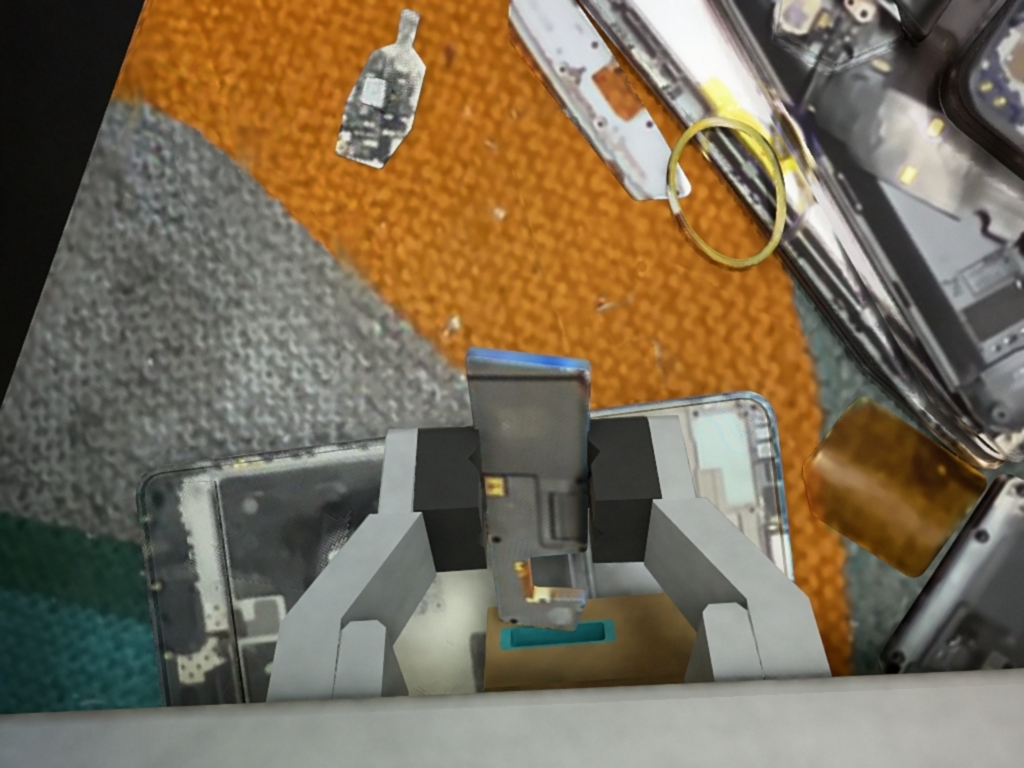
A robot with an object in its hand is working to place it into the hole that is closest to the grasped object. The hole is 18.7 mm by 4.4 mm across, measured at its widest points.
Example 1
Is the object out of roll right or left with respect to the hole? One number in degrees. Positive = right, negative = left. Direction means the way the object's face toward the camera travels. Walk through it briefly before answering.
Across its leading end, its midline runs from [503, 621] to [577, 626]
Matched to the hole, that would run from [503, 624] to [577, 623]
So it's rolled about 5° left
=> -5

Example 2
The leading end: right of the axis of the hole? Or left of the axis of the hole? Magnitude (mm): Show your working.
Leading end at [540, 624], hole at [557, 634]
Gap along the axis ≈ 3.4 mm
Pushed straight in, it lands at [542, 635]
Its miss has a component of 14.9 px left
Scale that way ≈ 5.04 px/mm
Offset = 14.9 / 5.04 = 3.0 mm
=> left, 3.0 mm

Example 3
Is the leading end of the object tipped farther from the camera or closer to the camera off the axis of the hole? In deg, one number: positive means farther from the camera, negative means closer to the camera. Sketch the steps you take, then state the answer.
If it were straight, the object would be seen about 40° from end-on
It's seen about 34° from end-on
Its tail end leans 40 - 34 = 6° closer to the camera, so its leading end points farther from the camera
=> 6

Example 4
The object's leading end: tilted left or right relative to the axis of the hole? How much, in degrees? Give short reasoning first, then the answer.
Leading end at [540, 624]
50 mm back along its center line: [534, 437]
If it were straight, that would be at [504, 422]
The difference has a component of 27.3 px right
At about 6.25 px/mm, that's 27.3 / 6.25 = 4.4 mm
Its tail end leans asin(4.4 / 50) = 5° that way, so its leading end points left
=> left, 5°

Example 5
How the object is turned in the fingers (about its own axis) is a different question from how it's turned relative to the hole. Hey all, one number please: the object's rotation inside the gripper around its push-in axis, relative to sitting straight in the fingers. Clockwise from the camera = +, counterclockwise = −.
7°

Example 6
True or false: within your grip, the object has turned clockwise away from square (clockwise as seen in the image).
True

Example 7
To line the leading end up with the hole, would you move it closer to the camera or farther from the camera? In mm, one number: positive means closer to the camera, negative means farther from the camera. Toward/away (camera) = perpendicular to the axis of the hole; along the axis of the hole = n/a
0.4

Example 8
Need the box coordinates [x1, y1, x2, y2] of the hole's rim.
[510, 622, 605, 647]

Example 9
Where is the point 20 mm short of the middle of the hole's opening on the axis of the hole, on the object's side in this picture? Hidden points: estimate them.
[545, 564]

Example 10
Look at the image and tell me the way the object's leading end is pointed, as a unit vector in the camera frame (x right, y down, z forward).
[0.04, 0.77, 0.63]
